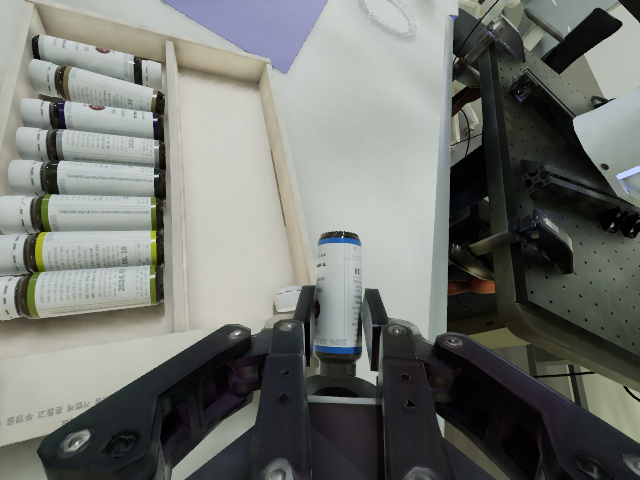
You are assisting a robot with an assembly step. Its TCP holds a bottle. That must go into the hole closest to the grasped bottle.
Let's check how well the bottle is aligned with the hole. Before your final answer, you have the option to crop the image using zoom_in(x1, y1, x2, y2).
zoom_in(210, 170, 520, 480)
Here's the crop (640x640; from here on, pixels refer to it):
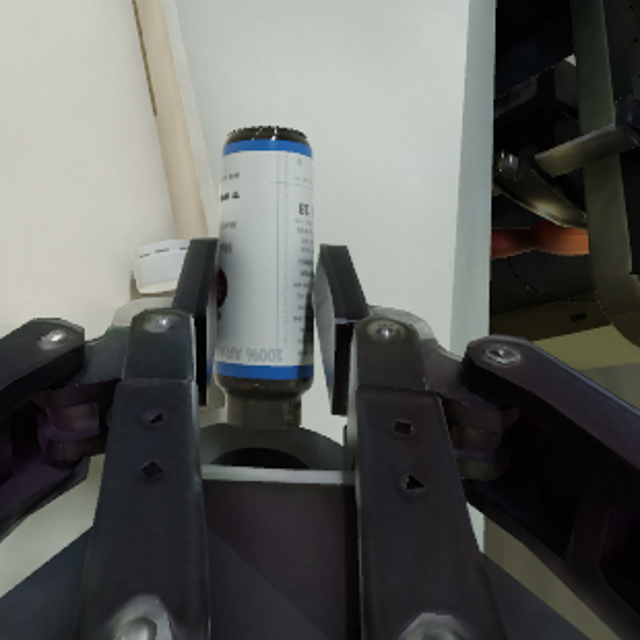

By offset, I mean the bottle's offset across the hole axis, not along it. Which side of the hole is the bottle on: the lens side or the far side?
the far side

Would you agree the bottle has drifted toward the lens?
No

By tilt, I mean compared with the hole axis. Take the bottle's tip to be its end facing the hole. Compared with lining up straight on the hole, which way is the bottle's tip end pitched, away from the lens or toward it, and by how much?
Toward the lens, 19°

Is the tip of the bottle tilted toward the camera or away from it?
toward

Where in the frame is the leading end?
(263, 421)

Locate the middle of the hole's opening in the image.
(259, 480)

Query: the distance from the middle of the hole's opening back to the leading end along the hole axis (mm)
8.4 mm

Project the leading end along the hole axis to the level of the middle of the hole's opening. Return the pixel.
(262, 455)
